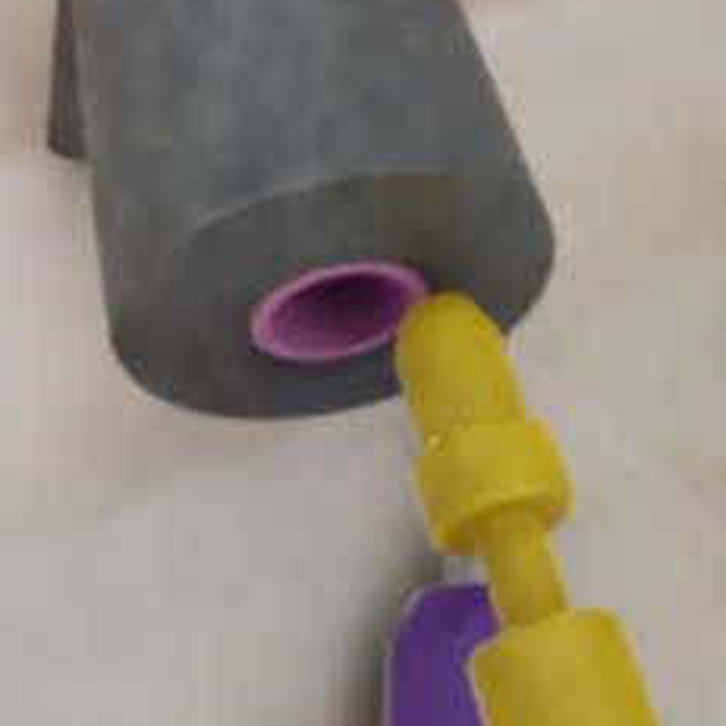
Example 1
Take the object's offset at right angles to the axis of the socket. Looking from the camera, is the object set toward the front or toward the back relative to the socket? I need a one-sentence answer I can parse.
It is set toward the front.
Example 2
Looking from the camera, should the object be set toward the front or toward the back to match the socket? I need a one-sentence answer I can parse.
It should be set toward the back.
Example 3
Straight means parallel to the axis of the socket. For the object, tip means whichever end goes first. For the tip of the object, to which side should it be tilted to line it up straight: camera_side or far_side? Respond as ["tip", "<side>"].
["tip", "camera_side"]
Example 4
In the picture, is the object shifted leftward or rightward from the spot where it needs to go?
It's shifted rightward.
